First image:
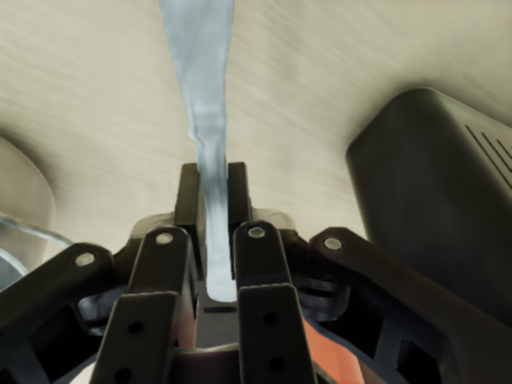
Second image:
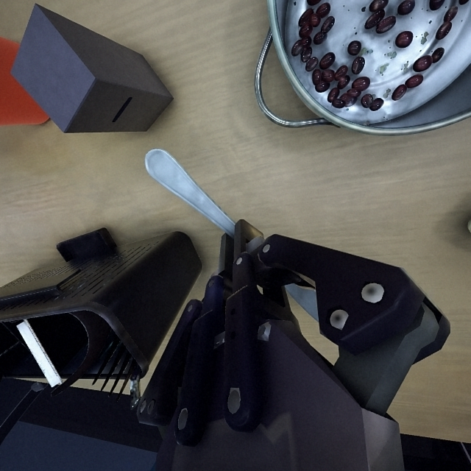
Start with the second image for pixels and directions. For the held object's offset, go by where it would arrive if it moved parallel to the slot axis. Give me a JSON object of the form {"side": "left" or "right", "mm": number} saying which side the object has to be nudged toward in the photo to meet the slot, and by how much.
{"side": "right", "mm": 5}
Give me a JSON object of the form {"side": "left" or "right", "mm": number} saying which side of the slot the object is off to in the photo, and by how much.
{"side": "left", "mm": 5}
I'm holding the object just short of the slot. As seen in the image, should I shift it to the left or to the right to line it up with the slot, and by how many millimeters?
To the right, 5 mm
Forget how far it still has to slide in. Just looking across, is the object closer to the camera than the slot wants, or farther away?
closer
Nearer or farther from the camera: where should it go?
farther
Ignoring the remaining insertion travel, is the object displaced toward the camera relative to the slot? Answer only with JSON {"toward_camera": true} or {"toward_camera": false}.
{"toward_camera": true}
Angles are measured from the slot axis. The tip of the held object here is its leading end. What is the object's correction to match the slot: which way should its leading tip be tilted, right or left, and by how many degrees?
Right, 10 degrees
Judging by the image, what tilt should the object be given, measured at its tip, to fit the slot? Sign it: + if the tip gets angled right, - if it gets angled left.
10°
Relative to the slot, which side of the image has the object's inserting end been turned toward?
Left
